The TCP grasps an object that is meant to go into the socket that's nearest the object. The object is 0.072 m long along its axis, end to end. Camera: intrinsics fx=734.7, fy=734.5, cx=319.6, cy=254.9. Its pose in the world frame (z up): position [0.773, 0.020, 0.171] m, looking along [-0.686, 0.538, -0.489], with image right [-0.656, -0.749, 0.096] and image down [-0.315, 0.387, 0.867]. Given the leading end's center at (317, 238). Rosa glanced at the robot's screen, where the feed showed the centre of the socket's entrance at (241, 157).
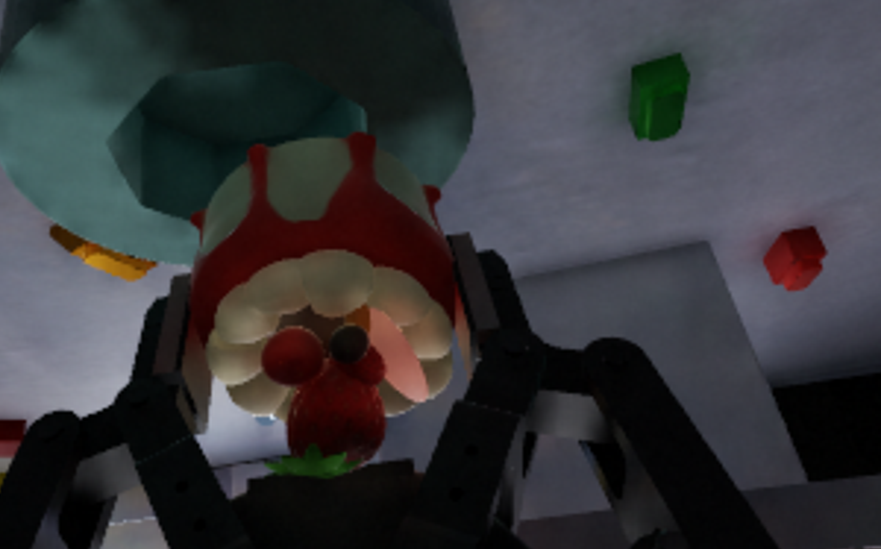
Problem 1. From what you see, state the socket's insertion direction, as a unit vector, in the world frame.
[0.00, 0.00, -1.00]
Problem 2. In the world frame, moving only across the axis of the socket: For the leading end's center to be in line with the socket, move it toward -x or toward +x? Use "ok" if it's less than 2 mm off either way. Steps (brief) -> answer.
Move to the right ≈ -18.6 mm, along [-0.66, -0.75, 0.00]
Move further from the camera ≈ -13.0 mm, along [-0.75, 0.66, 0.00]
x: -18.6 × -0.66 + -13.0 × -0.75 = 22.0 mm
=> +x
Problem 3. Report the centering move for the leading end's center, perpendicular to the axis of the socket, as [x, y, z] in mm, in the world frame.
[22.1, 5.4, 0.0]
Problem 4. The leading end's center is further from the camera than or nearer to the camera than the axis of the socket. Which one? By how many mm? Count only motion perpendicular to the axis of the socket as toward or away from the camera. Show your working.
Leading end at (317, 238), socket at (241, 157)
Gap along the axis ≈ 19.4 mm
Pushed straight in, it lands at (311, 180)
Its miss has a component of 27.9 px further from the camera
Scale that way ≈ 2.14 px/mm
Offset = 27.9 / 2.14 = 13.0 mm
=> 13.0 mm further
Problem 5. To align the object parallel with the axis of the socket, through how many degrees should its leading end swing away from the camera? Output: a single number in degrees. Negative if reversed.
-18
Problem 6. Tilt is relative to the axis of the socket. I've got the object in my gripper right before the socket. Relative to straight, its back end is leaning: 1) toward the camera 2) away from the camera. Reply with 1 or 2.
1
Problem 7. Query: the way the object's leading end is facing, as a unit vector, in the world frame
[-0.26, 0.18, -0.95]
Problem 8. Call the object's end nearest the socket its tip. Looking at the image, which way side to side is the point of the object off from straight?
Right
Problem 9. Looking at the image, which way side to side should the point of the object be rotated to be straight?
Left
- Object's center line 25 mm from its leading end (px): (323, 303)
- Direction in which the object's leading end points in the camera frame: [-0.06, -0.67, 0.74]
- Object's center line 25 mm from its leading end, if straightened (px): (326, 321)
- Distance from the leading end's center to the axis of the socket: 22.7 mm
